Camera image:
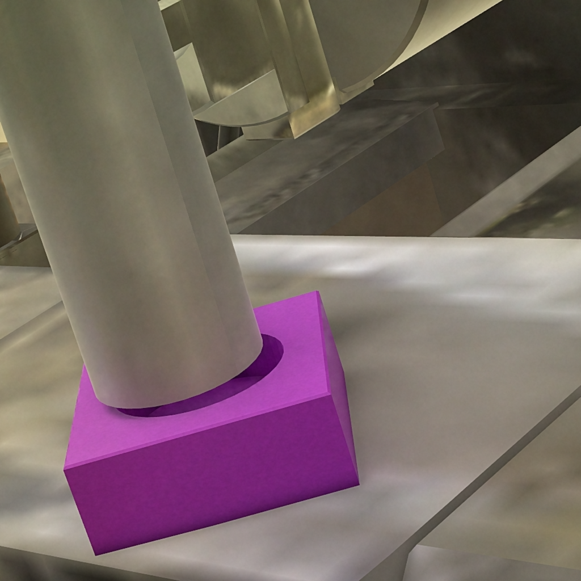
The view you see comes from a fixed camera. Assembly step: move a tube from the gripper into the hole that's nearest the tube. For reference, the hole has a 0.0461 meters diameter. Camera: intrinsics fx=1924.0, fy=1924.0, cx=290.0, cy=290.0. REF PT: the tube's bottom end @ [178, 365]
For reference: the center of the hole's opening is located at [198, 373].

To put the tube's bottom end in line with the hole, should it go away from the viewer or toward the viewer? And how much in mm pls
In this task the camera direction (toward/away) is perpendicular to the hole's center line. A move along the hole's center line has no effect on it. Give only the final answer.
1.3 mm toward
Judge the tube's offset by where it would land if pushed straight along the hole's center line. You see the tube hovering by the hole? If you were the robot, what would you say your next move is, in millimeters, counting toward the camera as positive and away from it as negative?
+1.3 mm
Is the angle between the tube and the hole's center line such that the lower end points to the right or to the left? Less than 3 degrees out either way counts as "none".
none
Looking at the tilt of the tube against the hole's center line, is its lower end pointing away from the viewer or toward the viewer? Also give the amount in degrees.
1 degree away
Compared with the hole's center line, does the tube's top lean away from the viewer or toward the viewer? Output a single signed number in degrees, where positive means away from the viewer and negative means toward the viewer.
-1
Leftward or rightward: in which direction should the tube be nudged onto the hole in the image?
Rightward
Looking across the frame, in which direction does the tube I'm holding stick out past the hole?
To the left.
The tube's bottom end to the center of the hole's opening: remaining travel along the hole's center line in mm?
3.3 mm
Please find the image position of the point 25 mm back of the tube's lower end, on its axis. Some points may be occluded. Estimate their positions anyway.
[150, 278]
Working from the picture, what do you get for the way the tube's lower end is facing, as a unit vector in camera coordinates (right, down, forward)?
[0.27, 0.90, 0.35]
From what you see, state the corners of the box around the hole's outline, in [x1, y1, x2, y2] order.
[112, 332, 283, 416]
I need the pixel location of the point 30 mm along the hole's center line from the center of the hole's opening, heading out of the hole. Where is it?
[162, 269]
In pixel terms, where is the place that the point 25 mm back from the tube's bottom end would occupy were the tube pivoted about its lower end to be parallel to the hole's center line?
[148, 278]
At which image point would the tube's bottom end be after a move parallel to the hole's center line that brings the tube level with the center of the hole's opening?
[182, 377]
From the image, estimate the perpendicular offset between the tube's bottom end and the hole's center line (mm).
4.3
